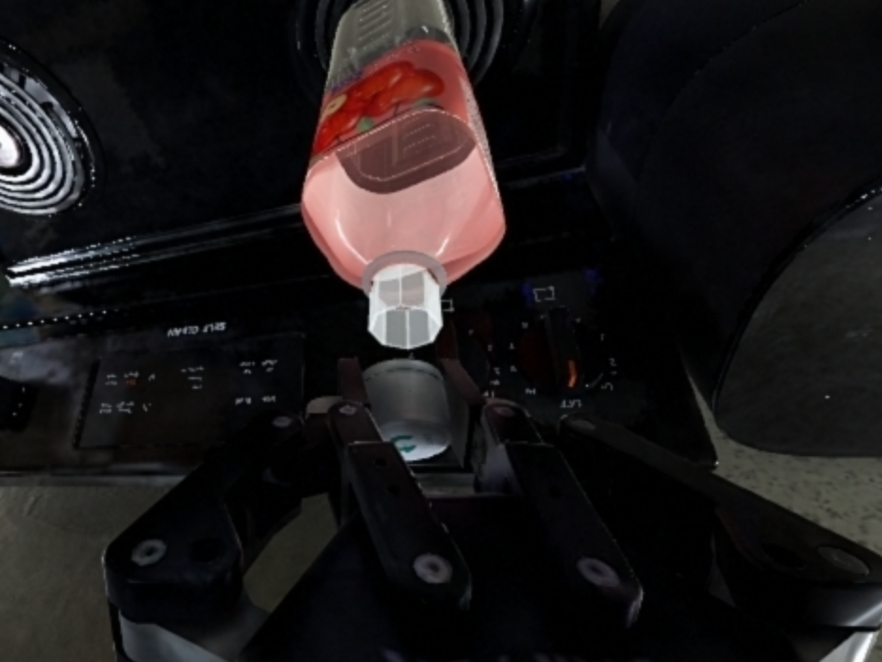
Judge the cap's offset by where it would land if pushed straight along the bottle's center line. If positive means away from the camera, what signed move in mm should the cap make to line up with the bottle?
-14.7 mm
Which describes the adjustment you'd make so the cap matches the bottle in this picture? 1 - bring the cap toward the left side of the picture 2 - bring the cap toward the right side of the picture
2
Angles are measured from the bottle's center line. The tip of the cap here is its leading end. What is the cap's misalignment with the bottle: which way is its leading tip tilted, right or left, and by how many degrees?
Left, 7 degrees
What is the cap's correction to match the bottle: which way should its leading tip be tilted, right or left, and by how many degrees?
Right, 7 degrees
